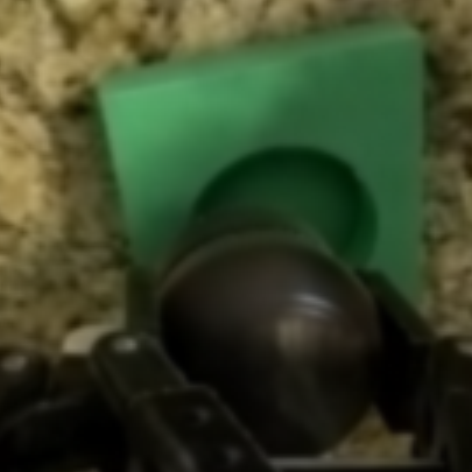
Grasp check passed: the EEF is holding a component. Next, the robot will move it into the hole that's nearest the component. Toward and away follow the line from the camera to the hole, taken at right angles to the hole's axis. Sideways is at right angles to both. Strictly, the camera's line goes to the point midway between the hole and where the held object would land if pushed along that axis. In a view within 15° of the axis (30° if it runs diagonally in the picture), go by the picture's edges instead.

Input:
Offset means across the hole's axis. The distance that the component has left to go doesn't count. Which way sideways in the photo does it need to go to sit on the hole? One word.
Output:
right

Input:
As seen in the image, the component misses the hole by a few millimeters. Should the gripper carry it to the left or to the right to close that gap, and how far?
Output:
To the right, 13.8 mm

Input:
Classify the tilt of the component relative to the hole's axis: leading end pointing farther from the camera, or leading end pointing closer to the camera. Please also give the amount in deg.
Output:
0.5° farther
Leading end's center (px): (242, 290)
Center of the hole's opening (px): (281, 239)
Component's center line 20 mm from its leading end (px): (256, 334)
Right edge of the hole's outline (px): (377, 206)
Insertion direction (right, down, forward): [-0.02, -0.49, 0.87]
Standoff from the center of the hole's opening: 20.7 mm
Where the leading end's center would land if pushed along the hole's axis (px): (232, 253)
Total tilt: 1.1°
